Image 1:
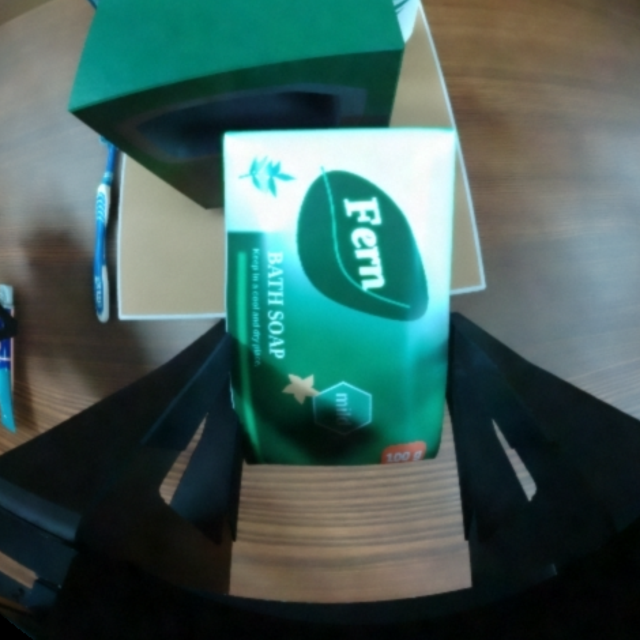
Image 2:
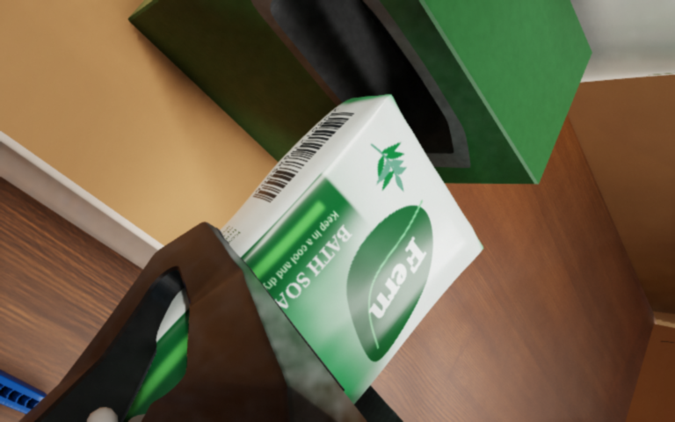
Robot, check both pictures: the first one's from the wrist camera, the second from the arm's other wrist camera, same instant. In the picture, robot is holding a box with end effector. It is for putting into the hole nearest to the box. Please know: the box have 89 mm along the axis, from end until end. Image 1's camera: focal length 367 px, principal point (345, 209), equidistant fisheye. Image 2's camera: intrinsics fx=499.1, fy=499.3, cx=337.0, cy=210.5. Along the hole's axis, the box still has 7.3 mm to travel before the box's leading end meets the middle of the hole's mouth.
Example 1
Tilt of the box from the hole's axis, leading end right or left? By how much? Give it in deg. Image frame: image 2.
12° right
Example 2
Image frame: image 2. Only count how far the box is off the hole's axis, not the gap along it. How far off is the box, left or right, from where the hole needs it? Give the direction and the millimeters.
23 mm right
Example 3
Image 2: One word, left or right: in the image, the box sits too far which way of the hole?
right
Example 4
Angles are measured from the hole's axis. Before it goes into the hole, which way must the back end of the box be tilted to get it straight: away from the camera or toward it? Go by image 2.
The back end must be tilted 6° toward the camera.
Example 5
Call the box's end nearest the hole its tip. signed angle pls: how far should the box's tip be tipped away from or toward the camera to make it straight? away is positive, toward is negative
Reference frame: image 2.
+6°
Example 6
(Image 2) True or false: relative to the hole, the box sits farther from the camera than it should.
True
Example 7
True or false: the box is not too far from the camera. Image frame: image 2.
False
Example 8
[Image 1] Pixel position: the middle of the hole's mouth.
(242, 126)
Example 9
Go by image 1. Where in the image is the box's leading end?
(341, 133)
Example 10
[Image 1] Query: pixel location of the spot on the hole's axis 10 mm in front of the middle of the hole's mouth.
(242, 159)
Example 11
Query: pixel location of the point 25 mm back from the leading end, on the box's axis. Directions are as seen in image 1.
(342, 231)
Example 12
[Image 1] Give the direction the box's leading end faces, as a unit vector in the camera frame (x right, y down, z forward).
[-0.01, -1.00, 0.03]
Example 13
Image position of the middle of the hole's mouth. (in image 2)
(368, 79)
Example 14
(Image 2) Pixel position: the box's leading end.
(419, 172)
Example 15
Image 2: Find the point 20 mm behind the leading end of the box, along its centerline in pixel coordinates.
(371, 227)
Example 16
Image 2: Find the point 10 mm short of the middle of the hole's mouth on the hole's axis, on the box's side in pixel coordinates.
(349, 110)
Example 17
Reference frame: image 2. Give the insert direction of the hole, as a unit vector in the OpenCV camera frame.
[0.46, -0.82, 0.35]
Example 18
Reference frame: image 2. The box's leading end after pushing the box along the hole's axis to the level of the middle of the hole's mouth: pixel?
(431, 150)
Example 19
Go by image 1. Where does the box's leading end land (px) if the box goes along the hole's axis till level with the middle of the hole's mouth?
(337, 109)
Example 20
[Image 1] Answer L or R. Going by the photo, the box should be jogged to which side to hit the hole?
L
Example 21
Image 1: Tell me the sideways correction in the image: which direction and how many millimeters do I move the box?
Left, 26 mm
